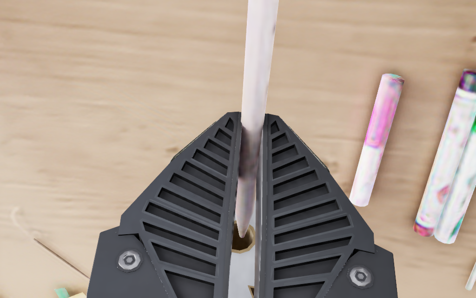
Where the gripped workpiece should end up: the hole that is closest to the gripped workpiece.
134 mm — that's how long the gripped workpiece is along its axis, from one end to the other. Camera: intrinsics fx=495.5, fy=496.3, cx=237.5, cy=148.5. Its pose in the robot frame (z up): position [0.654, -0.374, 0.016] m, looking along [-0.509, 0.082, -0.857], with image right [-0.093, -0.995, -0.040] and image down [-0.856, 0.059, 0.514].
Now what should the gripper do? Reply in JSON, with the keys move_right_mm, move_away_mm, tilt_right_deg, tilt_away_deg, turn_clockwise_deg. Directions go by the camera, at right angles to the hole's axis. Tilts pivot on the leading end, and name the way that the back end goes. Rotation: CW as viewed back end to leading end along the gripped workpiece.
{"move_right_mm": -1.3, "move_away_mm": 1.1, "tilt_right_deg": 1, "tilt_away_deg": 0, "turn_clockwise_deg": 0}
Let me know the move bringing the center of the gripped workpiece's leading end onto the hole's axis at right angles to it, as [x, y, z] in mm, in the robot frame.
[0.6, 1.2, -1.0]
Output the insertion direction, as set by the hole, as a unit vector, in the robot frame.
[-0.90, 0.15, -0.40]
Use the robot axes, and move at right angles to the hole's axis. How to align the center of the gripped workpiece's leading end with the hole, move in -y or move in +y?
+y
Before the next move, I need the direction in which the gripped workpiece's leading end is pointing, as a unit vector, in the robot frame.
[-0.90, 0.14, -0.41]
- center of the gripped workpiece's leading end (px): (242, 235)
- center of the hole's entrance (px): (238, 236)
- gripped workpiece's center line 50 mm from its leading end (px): (248, 165)
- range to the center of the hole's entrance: 20.0 cm
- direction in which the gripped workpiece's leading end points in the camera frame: [-0.03, 0.57, 0.82]
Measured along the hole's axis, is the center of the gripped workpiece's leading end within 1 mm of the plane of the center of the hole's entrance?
no
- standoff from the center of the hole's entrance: 3.5 mm
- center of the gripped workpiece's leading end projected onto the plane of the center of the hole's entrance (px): (241, 239)
